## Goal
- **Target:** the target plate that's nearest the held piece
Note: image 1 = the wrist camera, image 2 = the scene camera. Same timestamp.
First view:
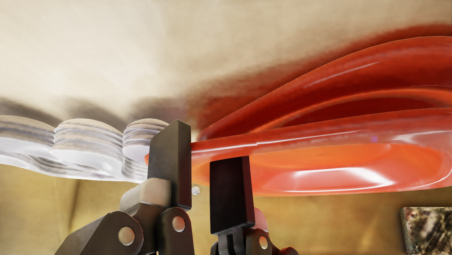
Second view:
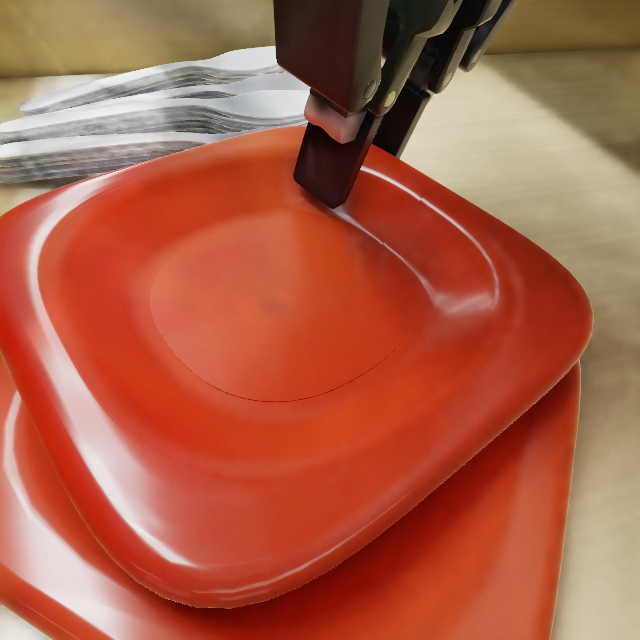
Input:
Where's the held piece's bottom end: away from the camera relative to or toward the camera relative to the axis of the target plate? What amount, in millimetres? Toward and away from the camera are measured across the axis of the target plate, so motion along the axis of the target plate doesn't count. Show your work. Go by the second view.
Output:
The second view: leading end at (283, 295), target plate at (292, 366)
The first view: leading end at (312, 151), target plate at (358, 145)
Let g be the gap along the axis, d the offset away from the second view's camera, and s the offset to the right in the second view
s ≈ -3.3 mm
In the second view it looks 22.6 mm out along the axis: 0.62 g + 0.79 d + 0.01 s = 22.6
In the first view it looks 1.1 mm out along the axis: 0.96 g - 0.13 d - 0.23 s = 1.1
Solving: g = 3.8 mm, d = 25.6 mm
=> Away, 25.6 mm
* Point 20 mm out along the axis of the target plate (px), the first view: (362, 180)
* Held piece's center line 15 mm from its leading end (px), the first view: (314, 177)
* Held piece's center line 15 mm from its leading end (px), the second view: (283, 258)
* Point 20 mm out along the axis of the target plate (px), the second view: (294, 319)
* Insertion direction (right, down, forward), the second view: [-0.07, 0.69, 0.72]
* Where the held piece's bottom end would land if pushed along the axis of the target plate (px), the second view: (282, 303)
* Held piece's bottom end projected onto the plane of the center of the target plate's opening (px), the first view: (312, 144)

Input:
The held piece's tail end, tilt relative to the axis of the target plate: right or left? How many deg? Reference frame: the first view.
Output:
0 deg
